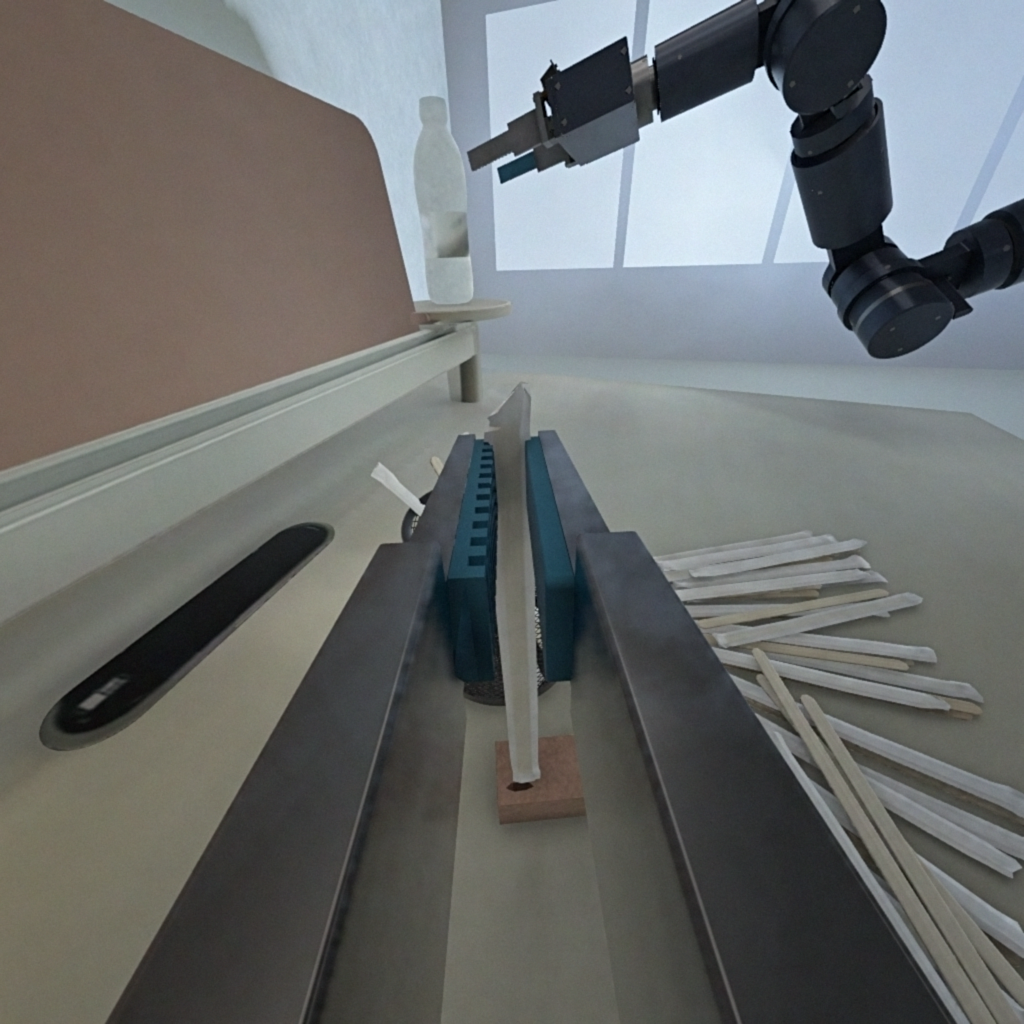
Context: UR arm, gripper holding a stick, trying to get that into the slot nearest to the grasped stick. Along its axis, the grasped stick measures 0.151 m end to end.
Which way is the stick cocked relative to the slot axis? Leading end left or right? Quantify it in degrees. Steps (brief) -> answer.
Leading end at [526, 779]
50 mm back along its center line: [522, 702]
If it were straight, that would be at [524, 701]
The difference has a component of 2.4 px left
At about 3.13 px/mm, that's 2.4 / 3.13 = 0.8 mm
Its back end leans asin(0.8 / 50) = 1° that way, so its leading end points right
Final answer: 1 degree right
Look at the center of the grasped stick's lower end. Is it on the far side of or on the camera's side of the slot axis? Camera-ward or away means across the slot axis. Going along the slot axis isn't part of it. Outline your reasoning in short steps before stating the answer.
Leading end at [526, 779], slot at [520, 786]
Gap along the axis ≈ 17.4 mm
Pushed straight in, it lands at [526, 800]
Its miss has a component of 14.3 px towards the camera
Scale that way ≈ 2.7 px/mm
Offset = 14.3 / 2.7 = 5.3 mm
Final answer: Camera's side
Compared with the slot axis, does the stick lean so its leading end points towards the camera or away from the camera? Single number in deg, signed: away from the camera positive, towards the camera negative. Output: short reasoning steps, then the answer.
If it were straight, the stick would be seen about 25° from end-on
It's seen about 24° from end-on
Its back end leans 25 - 24 = 1° towards the camera, so its leading end points away from the camera
Final answer: 1
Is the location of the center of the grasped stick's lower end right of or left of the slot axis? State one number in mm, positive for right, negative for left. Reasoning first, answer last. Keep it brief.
Leading end at [526, 779], slot at [520, 786]
Gap along the axis ≈ 17.4 mm
Pushed straight in, it lands at [526, 800]
Its miss has a component of 6.4 px right
Scale that way ≈ 2.41 px/mm
Offset = 6.4 / 2.41 = 2.7 mm
Final answer: 2.7
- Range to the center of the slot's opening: 20.5 cm
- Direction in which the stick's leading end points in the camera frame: [0.04, 0.84, 0.54]
